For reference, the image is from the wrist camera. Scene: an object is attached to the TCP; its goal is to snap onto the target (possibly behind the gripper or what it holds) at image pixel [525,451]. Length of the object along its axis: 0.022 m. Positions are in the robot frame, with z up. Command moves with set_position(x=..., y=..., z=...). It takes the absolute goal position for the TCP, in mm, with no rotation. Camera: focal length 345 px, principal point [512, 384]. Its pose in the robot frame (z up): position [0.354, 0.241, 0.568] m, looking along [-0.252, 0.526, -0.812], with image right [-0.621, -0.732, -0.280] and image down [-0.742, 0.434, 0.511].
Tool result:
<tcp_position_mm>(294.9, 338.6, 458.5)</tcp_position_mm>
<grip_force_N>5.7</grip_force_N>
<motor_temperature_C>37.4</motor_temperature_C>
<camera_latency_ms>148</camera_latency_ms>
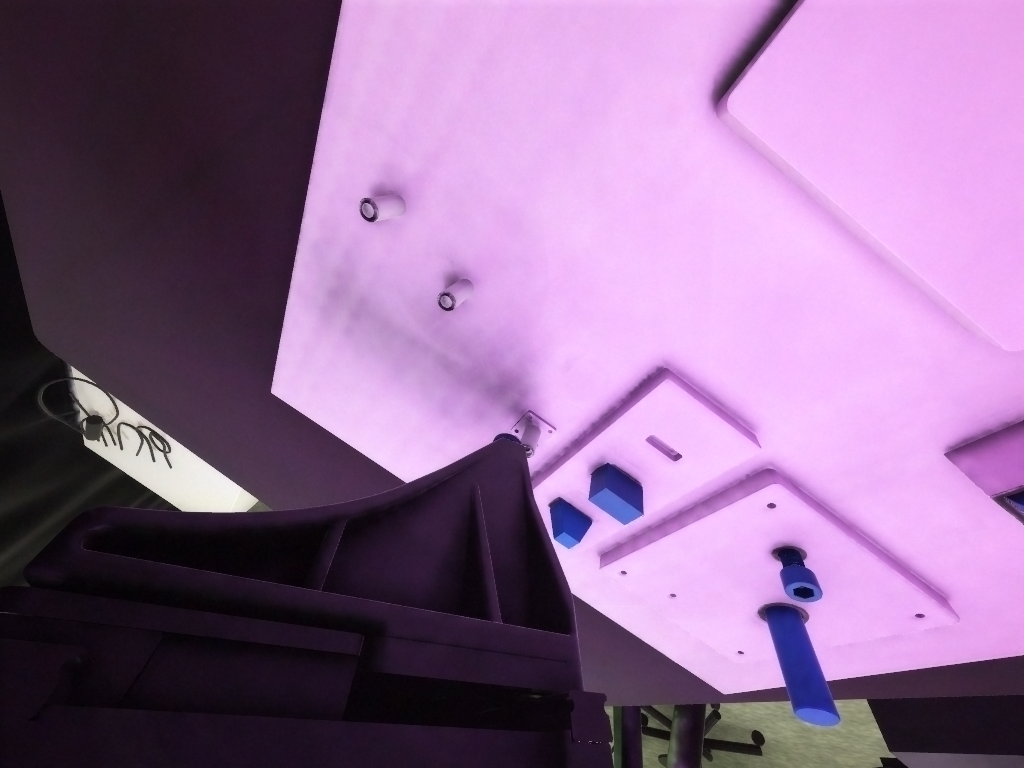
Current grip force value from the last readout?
5.7 N
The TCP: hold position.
set_position(x=294.9, y=338.6, z=458.5)
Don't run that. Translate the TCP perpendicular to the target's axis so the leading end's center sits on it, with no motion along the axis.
set_position(x=286.7, y=335.4, z=458.5)
